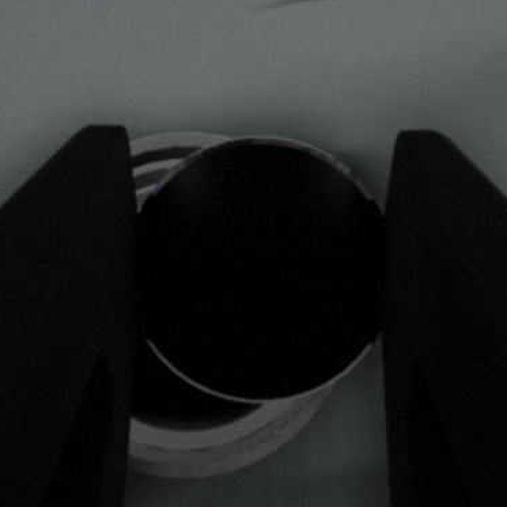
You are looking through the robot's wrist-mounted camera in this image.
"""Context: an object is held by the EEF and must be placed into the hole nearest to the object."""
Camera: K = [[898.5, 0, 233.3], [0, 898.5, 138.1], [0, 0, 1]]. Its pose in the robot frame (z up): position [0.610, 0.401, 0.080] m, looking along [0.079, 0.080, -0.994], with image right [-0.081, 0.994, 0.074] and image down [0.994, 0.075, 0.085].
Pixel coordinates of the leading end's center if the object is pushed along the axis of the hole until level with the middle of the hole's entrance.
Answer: [256, 257]
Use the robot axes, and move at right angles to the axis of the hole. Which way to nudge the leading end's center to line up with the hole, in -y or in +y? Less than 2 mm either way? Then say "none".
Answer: -y
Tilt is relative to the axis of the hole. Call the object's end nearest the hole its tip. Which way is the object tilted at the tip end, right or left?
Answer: Right
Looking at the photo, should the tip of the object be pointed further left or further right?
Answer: It should be pointed further left.
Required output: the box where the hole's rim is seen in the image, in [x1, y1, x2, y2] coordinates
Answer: [46, 187, 326, 460]
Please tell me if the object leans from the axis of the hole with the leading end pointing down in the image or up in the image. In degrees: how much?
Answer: Down, 0.1 deg
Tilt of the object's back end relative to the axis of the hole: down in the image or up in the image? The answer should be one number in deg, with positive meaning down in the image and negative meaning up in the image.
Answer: -0.1
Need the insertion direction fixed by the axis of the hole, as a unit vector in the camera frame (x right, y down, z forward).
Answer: [-0.07, -0.09, 0.99]
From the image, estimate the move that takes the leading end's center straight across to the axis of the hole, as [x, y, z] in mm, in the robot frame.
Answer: [5.8, -5.0, 0.0]
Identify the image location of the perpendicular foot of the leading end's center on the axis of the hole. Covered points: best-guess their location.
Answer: [189, 333]
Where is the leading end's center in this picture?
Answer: [259, 263]
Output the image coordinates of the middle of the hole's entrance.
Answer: [188, 324]
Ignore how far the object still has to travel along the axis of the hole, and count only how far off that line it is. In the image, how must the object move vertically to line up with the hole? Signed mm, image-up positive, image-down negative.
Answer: -5.4 mm
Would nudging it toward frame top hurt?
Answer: Yes
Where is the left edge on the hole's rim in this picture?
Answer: [45, 327]
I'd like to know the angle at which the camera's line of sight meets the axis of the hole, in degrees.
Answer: 16.6 deg
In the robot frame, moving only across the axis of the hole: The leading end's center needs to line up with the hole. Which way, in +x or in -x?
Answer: +x
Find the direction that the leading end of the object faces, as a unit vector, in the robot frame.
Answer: [-0.01, 0.11, -0.99]
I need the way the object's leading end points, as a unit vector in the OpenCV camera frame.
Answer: [0.03, -0.08, 1.00]
